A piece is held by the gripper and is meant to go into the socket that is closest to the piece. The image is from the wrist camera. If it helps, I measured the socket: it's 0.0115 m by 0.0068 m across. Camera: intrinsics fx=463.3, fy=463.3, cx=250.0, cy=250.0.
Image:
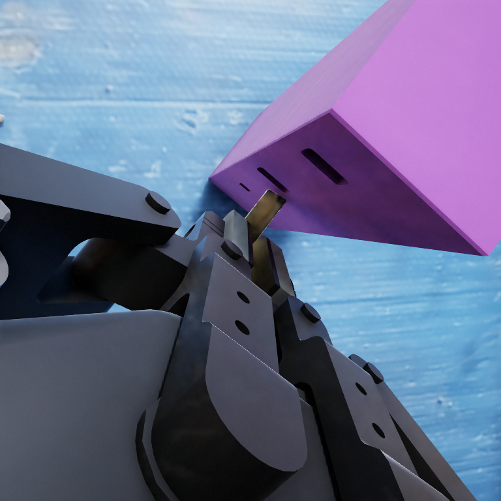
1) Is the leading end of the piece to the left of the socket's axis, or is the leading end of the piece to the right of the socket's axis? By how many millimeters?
Right, 3.8 mm
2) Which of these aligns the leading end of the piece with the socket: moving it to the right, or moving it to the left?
Left
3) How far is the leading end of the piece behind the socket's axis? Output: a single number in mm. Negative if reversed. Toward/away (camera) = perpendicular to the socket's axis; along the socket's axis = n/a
8.3
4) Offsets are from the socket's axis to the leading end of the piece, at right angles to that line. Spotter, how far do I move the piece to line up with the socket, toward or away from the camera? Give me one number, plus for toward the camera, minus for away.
+8.3 mm
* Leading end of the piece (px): [278, 193]
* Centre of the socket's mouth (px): [273, 180]
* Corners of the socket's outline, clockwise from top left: [255, 168], [261, 166], [290, 192], [284, 193]
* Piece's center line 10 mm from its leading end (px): [259, 218]
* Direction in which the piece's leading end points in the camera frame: [0.61, -0.79, 0.08]
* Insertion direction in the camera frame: [0.61, -0.79, 0.07]
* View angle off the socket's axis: 77.5°
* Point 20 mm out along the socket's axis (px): [231, 233]
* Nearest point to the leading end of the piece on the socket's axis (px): [272, 181]
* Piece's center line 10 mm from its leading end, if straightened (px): [258, 218]
